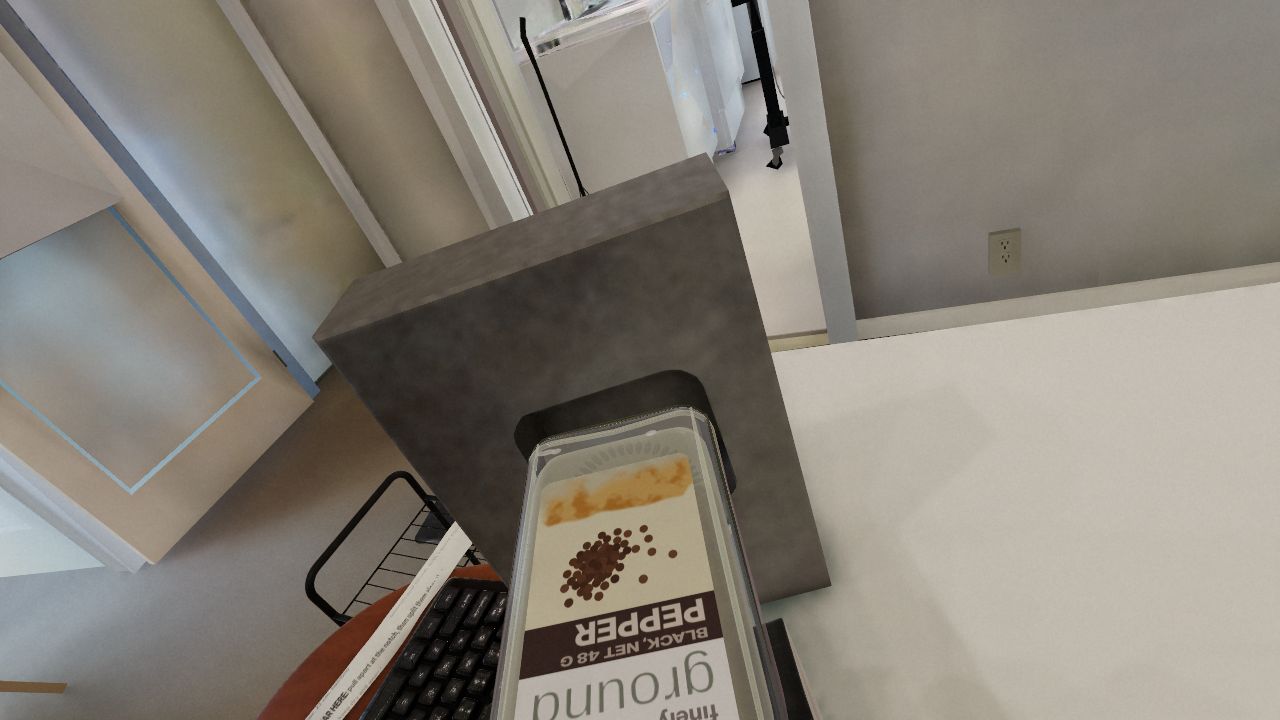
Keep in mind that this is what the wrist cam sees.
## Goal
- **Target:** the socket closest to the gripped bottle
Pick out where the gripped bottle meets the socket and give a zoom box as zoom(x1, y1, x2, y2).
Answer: zoom(330, 110, 940, 720)
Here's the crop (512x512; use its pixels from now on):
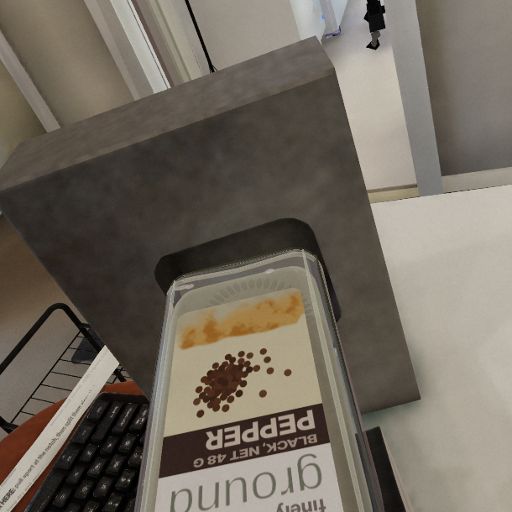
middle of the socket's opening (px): x=252, y=295
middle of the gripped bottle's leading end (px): x=256, y=314
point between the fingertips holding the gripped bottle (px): x=275, y=495
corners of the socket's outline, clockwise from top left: x=144, y=261, x=306, y=210, x=346, y=325, x=208, y=364
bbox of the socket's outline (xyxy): [144, 210, 346, 364]
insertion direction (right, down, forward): [-0.07, -0.56, 0.83]
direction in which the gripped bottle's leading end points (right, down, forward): [-0.06, -0.51, 0.86]
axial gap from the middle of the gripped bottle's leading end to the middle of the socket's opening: 7.6 mm
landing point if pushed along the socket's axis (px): x=255, y=295
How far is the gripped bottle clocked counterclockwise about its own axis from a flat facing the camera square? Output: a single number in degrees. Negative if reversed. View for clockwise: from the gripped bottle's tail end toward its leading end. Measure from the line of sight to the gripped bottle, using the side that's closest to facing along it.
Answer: 11
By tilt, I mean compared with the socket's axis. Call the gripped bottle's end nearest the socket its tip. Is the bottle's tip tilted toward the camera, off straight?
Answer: No.
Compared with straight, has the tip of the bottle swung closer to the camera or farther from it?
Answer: farther
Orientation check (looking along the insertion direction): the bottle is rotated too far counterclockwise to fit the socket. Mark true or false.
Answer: False
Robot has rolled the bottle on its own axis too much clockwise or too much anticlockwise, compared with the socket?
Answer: clockwise
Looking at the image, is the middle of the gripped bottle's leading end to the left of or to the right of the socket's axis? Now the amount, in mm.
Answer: right, 0.9 mm
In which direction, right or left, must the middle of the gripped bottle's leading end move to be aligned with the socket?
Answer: left
